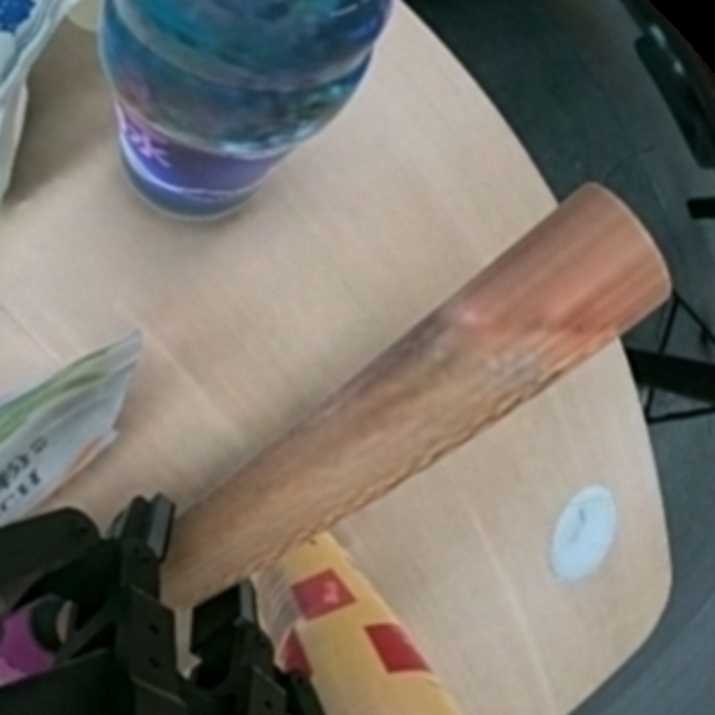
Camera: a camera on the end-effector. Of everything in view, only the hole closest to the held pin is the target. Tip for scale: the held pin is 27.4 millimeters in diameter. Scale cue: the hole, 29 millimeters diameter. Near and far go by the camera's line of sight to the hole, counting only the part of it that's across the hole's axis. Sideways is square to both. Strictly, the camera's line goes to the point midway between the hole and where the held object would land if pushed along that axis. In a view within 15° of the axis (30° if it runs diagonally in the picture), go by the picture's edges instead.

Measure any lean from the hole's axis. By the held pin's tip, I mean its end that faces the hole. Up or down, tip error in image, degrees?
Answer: Down 2°
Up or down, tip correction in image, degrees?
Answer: Up 2°
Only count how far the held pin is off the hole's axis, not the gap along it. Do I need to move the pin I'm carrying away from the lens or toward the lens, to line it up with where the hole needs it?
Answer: I need to move it toward the lens.
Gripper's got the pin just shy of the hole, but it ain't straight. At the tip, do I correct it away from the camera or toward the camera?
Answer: Away
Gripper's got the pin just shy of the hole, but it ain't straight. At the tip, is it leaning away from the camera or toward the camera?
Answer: Toward
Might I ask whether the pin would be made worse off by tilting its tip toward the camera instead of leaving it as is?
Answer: Yes
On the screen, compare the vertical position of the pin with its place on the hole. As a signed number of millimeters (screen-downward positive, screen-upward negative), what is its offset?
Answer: +7.4 mm
